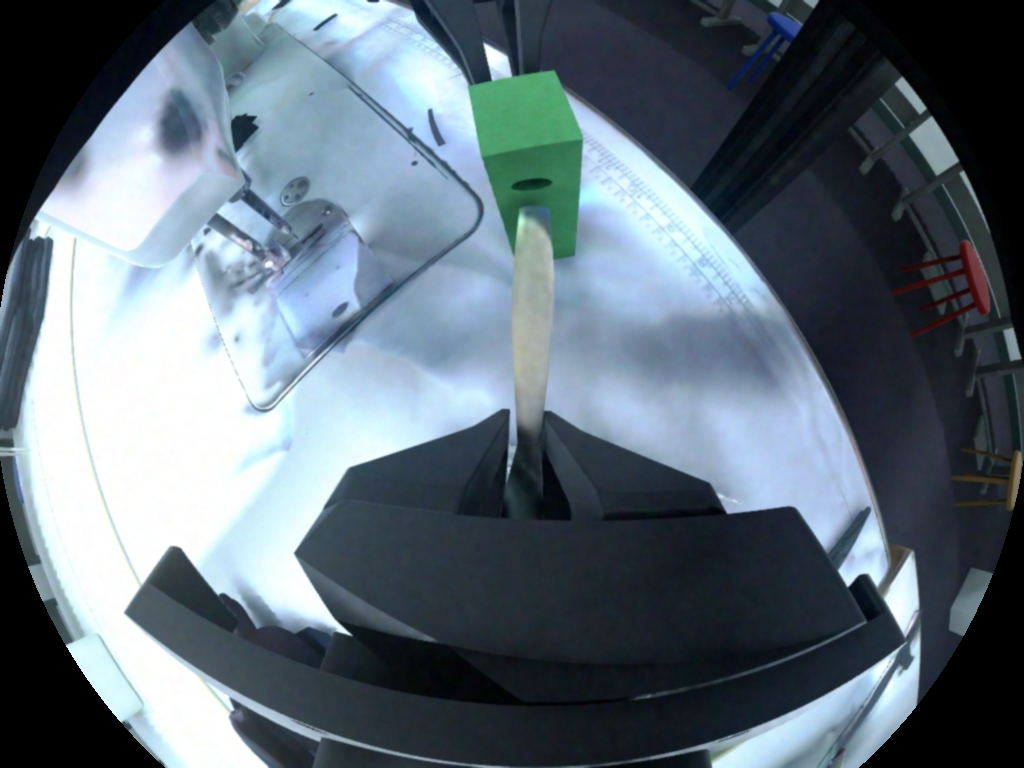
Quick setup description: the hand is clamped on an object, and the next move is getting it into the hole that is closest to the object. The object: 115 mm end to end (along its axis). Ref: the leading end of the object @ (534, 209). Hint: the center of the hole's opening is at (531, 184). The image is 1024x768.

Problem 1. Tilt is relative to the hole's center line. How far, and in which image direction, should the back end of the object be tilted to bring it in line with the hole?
12° to the right
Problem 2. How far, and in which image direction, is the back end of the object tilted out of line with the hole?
12° to the left
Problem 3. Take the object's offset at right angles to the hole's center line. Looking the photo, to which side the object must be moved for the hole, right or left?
Right
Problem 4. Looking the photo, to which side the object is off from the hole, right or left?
Left
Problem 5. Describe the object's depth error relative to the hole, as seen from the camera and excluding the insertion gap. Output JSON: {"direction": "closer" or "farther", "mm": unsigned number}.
{"direction": "farther", "mm": 7.3}
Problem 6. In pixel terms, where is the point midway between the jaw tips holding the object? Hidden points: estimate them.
(525, 426)
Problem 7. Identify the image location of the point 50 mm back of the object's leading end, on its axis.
(531, 354)
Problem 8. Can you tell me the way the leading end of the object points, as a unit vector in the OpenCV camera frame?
[0.03, -1.00, 0.07]
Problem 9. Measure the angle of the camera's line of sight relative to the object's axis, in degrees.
58 deg
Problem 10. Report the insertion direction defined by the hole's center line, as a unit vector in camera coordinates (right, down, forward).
[-0.17, -0.98, 0.09]
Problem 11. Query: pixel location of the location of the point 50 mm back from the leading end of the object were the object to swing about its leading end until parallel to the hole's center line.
(565, 351)
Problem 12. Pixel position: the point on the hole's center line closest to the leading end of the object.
(534, 197)
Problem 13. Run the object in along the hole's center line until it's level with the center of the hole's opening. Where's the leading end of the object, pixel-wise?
(531, 196)
